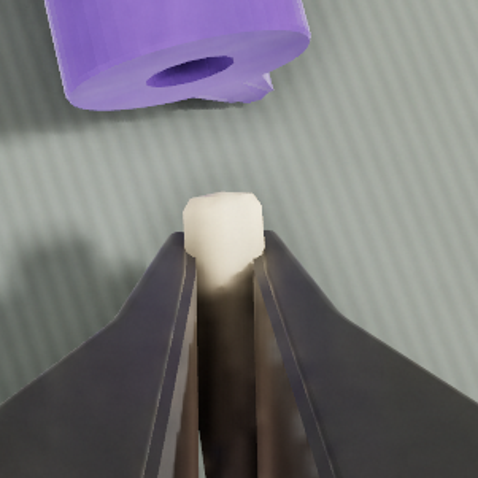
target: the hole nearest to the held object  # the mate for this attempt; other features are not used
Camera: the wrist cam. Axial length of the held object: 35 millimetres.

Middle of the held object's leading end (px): (221, 191)
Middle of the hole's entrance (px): (190, 71)
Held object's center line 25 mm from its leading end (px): (237, 443)
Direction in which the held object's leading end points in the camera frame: [-0.07, -0.97, 0.22]
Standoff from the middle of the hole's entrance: 13.2 mm
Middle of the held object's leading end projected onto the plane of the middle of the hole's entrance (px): (191, 70)
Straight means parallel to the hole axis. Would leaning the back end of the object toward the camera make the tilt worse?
No
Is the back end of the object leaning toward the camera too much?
No
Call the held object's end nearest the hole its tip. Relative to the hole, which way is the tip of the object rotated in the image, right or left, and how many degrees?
Right, 10 degrees
